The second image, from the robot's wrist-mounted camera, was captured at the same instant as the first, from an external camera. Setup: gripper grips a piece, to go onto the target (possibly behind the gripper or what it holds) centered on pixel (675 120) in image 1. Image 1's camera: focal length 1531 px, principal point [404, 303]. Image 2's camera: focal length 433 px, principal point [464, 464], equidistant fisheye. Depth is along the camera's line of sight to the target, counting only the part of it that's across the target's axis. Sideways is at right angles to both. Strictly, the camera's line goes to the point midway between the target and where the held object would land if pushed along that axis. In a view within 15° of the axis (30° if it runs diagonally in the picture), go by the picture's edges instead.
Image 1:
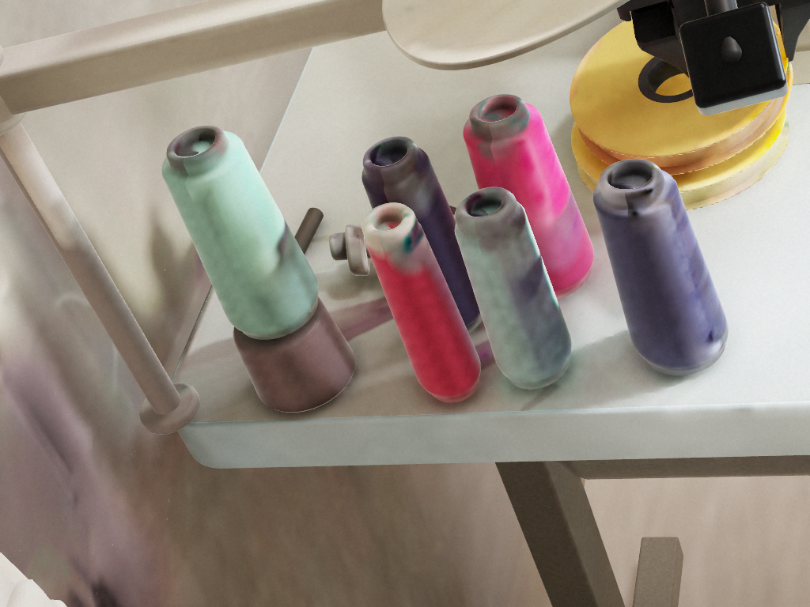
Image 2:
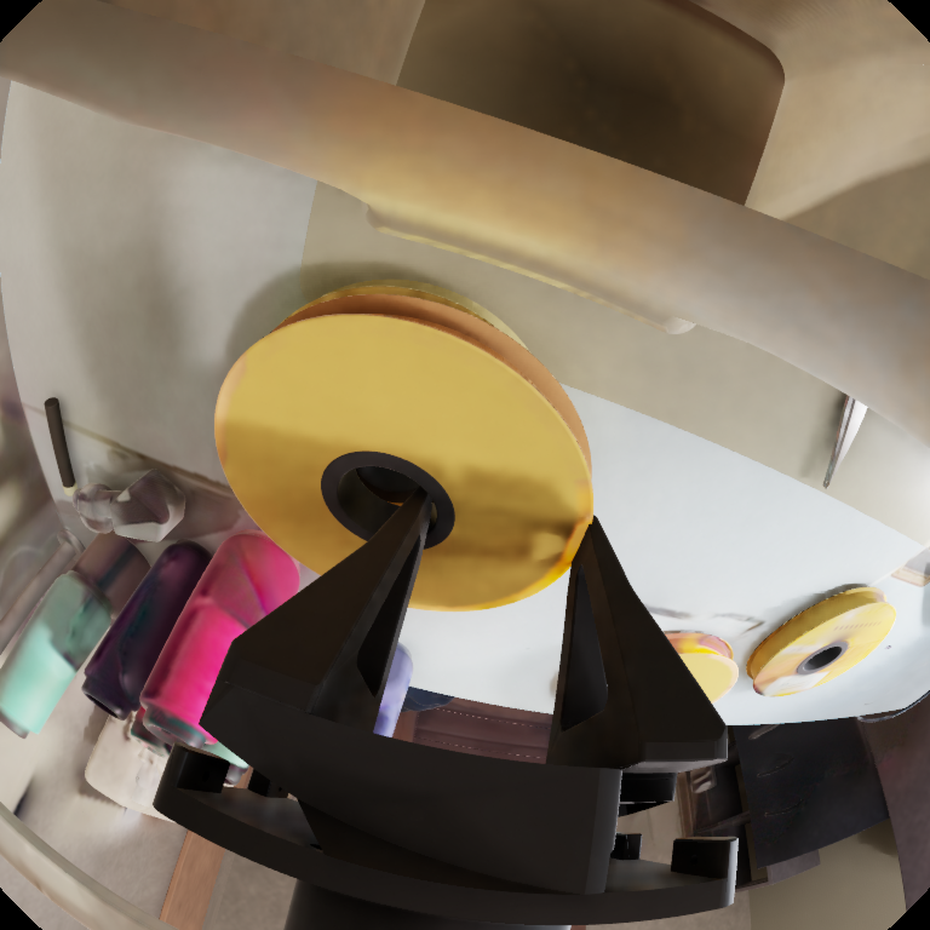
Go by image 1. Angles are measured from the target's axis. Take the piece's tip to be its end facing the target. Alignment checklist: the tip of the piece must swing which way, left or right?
left
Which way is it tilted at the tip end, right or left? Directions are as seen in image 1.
right
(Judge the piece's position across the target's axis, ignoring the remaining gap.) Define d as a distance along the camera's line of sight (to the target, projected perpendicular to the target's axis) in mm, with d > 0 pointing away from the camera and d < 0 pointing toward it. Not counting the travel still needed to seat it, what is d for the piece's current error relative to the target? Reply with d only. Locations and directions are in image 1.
3.5
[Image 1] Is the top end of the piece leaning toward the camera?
Yes
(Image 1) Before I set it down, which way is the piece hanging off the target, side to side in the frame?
Right
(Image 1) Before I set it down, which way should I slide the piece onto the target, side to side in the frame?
Left
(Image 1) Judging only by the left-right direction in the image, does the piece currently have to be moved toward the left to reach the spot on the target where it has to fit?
Yes
